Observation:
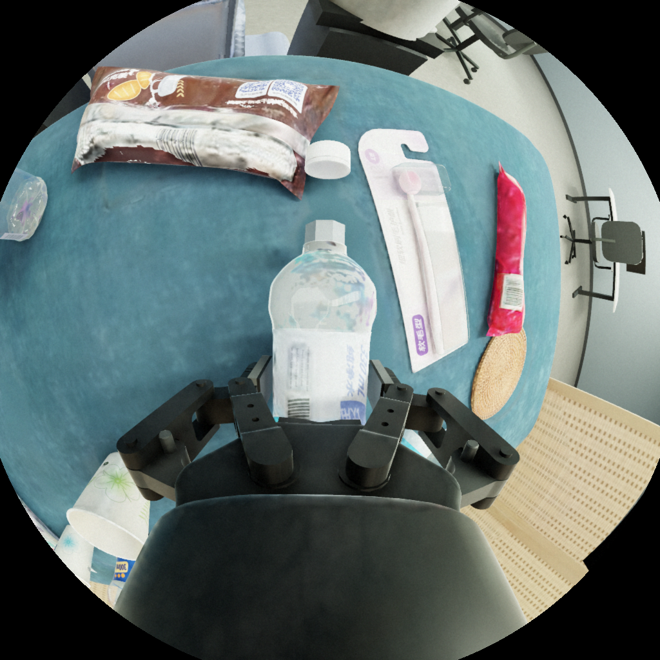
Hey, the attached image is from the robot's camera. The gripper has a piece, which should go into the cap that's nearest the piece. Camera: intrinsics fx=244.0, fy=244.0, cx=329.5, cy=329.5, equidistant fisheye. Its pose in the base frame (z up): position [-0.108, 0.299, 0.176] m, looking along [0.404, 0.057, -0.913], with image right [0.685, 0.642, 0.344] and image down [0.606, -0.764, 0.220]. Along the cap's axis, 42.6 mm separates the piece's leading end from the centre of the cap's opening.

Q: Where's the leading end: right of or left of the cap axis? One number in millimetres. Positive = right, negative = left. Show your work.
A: Leading end at (325, 227), cap at (327, 170)
Gap along the axis ≈ 42.6 mm
Pushed straight in, it lands at (327, 166)
Its miss has a component of 0.1 px right
Scale that way ≈ 1.55 px/mm
Offset = 0.1 / 1.55 = 0.1 mm
Final answer: 0.1
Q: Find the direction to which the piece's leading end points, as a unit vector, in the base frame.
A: [-0.59, 0.78, -0.19]
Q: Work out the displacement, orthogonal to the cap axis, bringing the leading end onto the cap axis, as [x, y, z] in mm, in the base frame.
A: [1.8, 1.3, -6.8]
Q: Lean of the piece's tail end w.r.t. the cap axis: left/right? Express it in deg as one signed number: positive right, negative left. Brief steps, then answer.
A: Leading end at (325, 227)
50 mm back along its center line: (322, 309)
If it were straight, that would be at (323, 309)
The difference has a component of 0.7 px left
At about 1.69 px/mm, that's 0.7 / 1.69 = 0.4 mm
Its tail end leans asin(0.4 / 50) = 0° that way
Final answer: 0
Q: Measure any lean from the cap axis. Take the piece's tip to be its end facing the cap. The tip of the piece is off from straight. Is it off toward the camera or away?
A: away
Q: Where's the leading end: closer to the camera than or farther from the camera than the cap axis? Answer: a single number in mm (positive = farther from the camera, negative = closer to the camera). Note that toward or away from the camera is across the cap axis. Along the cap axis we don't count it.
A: -7.1
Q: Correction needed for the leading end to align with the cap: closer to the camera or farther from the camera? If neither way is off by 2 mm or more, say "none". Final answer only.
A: Farther
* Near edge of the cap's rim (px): (327, 161)
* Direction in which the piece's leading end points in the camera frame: [0.03, -1.00, -0.02]
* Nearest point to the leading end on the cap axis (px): (325, 230)
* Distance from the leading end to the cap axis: 7.1 mm
